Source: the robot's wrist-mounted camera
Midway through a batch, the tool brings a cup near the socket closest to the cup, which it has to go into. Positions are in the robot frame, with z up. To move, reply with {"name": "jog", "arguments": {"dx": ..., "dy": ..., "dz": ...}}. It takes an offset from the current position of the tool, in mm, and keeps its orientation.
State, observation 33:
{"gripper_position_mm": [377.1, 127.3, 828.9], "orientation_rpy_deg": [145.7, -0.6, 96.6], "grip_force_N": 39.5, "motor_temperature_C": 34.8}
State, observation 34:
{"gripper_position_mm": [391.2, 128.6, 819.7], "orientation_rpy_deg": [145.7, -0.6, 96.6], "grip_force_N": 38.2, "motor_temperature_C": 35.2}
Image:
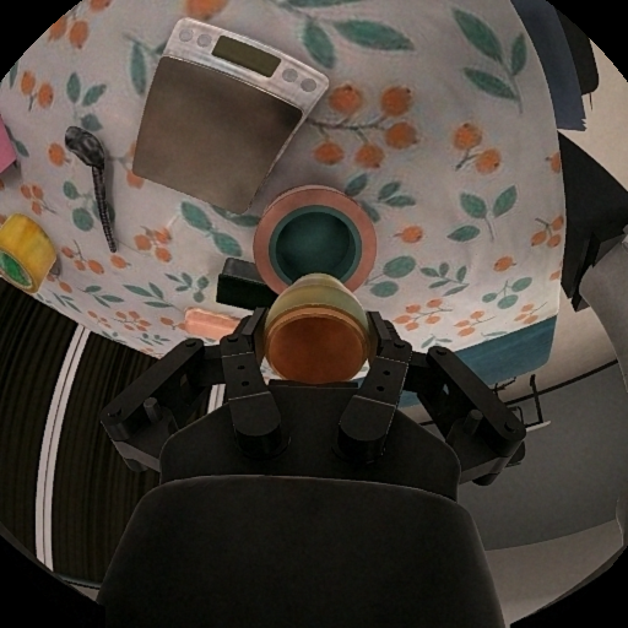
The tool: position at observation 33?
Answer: [377.1, 127.3, 828.9]

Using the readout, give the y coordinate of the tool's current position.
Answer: 128.6
